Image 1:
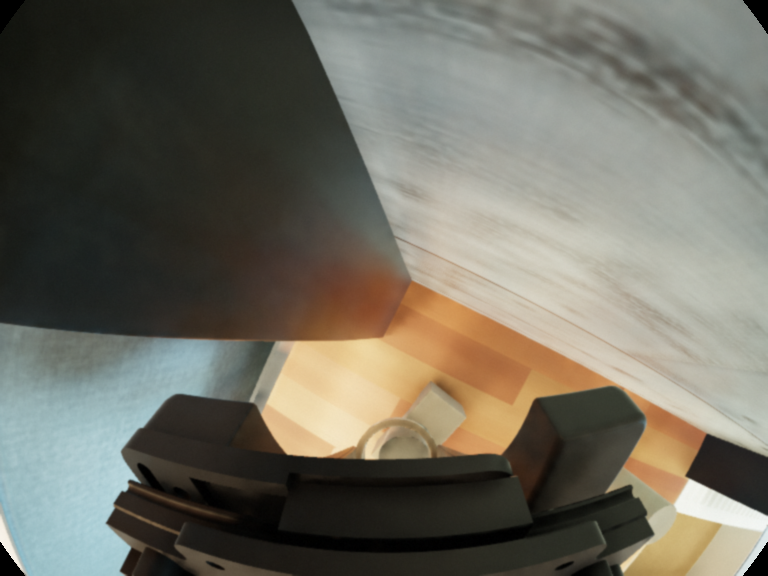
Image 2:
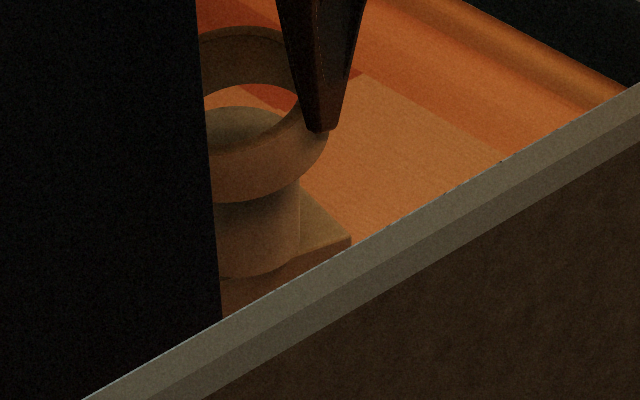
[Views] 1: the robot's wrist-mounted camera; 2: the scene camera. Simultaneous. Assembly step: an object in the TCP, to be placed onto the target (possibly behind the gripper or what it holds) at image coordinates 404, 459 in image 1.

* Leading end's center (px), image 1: (396, 454)
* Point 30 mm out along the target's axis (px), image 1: (398, 486)
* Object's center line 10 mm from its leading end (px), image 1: (396, 457)
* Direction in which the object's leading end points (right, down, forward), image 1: [0.04, 0.34, 0.94]
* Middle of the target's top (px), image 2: (235, 140)
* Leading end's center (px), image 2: (241, 136)
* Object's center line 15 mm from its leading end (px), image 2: (227, 88)
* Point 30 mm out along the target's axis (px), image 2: (233, 25)
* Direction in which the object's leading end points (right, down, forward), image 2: [0.17, 0.67, 0.72]
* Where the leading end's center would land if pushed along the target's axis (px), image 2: (241, 156)
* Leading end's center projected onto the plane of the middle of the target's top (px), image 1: (397, 450)

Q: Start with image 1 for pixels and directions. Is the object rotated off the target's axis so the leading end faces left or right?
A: Left

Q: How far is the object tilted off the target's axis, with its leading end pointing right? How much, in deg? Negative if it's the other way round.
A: -3

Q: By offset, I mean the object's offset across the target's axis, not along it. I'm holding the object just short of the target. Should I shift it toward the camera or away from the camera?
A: I should shift it away from the camera.

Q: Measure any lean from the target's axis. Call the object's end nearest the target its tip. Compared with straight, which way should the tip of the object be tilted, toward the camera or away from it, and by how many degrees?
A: Toward the camera, 15°

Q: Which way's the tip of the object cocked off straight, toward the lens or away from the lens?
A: Away
